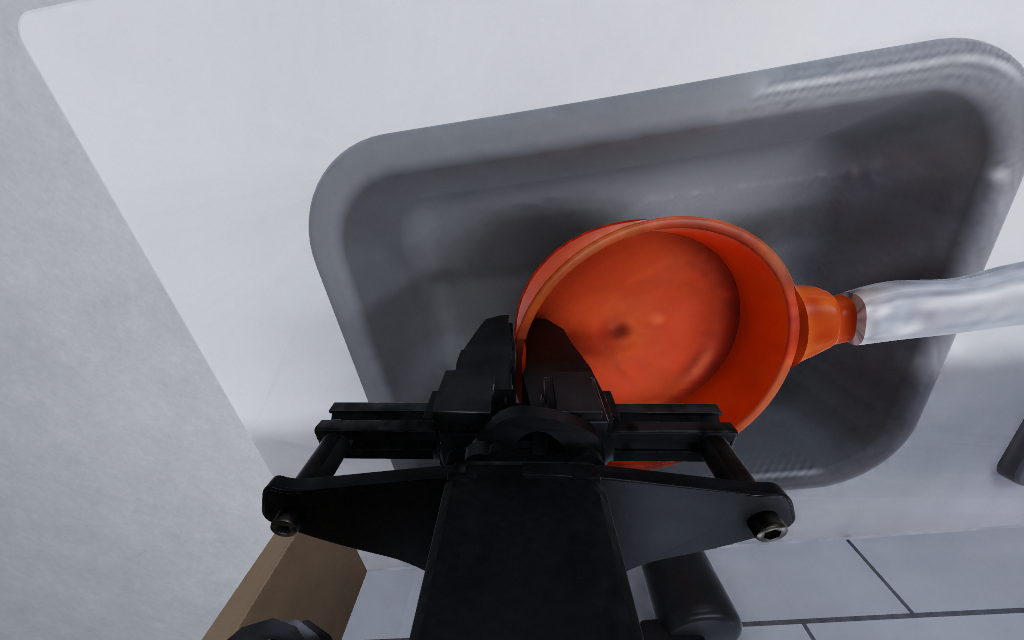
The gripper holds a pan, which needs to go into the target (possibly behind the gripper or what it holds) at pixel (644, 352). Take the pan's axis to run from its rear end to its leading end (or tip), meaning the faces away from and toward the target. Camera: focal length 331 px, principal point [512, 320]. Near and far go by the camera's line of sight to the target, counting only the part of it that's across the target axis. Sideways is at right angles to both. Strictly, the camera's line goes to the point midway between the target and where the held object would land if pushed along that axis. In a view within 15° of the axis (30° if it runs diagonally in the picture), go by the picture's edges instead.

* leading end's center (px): [627, 332]
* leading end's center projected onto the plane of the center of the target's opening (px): [627, 331]
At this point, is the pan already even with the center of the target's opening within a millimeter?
yes
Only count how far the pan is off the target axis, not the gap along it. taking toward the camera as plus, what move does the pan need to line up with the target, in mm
-12.3 mm
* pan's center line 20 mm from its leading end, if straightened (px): [645, 358]
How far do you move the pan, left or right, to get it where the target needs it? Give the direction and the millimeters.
1.0 mm right
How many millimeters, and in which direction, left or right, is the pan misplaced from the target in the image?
1.0 mm, left
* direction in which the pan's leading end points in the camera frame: [0.01, -0.40, 0.92]
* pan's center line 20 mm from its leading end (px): [645, 358]
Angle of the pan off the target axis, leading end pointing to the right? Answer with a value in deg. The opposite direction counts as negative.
0
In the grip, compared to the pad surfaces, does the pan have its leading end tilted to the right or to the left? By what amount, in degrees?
0°
